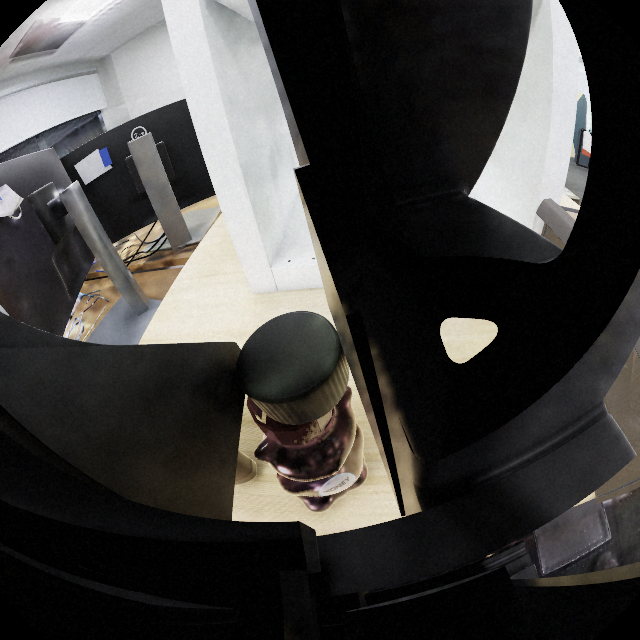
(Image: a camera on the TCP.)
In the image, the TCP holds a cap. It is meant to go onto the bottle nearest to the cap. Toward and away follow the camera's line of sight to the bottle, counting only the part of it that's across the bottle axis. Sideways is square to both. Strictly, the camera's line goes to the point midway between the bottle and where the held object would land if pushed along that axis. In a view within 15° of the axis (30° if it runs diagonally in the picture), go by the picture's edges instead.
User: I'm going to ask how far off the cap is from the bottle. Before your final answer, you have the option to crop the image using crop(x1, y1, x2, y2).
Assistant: crop(190, 260, 400, 470)
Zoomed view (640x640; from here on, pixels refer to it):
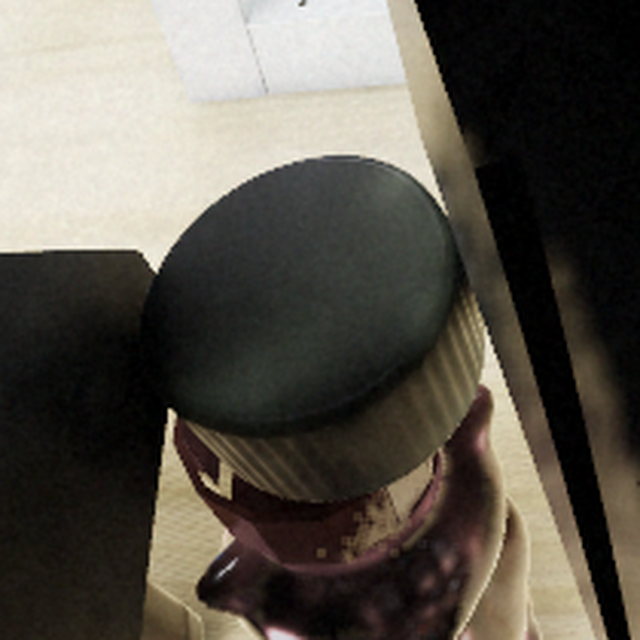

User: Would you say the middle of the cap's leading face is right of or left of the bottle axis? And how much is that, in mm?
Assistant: right, 7.8 mm

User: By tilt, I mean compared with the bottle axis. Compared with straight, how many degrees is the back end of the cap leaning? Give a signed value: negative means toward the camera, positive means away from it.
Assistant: -3°

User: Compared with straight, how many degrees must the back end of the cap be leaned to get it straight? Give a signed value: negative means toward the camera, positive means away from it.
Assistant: +3°

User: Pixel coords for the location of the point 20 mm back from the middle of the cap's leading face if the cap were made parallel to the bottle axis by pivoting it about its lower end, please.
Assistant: (301, 260)

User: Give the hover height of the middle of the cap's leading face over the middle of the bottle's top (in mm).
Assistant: 5.4 mm

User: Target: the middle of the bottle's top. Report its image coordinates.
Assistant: (292, 406)

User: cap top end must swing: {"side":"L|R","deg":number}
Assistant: {"side":"R","deg":8}

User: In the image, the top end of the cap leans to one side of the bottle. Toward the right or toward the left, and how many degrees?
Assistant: Toward the left, 8°

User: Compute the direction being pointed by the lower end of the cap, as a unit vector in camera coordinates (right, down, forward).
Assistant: [0.25, 0.60, 0.76]

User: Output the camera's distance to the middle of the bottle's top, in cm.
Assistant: 11.7 cm

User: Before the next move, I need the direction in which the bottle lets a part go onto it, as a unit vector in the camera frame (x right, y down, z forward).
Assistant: [0.15, 0.69, 0.71]

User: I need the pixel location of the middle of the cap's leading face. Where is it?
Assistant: (337, 359)

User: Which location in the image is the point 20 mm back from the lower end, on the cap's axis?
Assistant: (282, 277)
